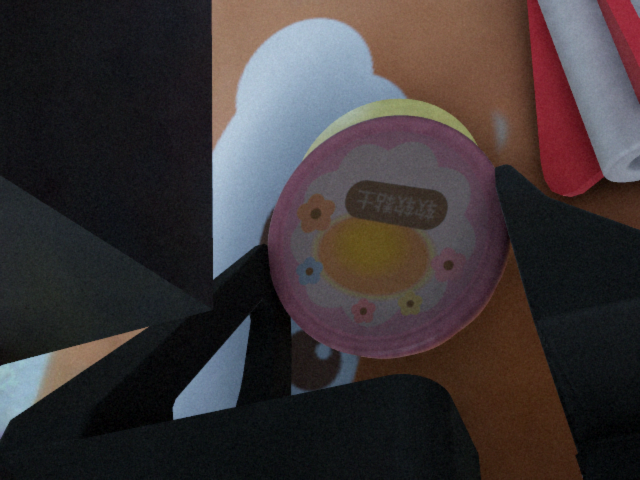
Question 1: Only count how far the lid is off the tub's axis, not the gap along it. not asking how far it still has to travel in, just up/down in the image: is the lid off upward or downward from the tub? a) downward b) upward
a

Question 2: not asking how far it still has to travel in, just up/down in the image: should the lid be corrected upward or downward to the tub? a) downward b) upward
b

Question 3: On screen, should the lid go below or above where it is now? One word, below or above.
above

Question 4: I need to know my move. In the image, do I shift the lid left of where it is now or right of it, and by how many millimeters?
Left of it, 3.2 mm

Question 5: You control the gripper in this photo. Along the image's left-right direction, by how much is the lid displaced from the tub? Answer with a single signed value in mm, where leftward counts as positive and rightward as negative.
-3.2 mm

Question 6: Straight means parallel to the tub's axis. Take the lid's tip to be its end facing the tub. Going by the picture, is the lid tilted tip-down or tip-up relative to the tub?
tip-down

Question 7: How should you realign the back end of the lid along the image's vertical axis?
Tilt it down

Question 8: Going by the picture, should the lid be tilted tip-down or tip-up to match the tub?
tip-up

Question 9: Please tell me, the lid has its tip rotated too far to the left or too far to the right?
Too far to the right.

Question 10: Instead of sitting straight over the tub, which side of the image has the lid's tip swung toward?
Right
